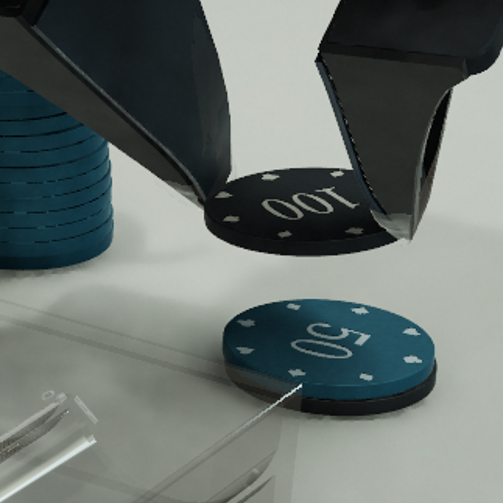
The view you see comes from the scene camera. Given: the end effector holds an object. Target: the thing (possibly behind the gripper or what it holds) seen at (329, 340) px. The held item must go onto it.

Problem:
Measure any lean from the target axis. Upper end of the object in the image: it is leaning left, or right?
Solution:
left

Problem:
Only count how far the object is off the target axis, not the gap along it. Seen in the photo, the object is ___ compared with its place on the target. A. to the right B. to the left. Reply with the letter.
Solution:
B

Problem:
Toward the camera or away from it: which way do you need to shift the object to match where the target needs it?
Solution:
Toward

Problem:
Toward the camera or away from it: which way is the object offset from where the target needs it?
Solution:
Away
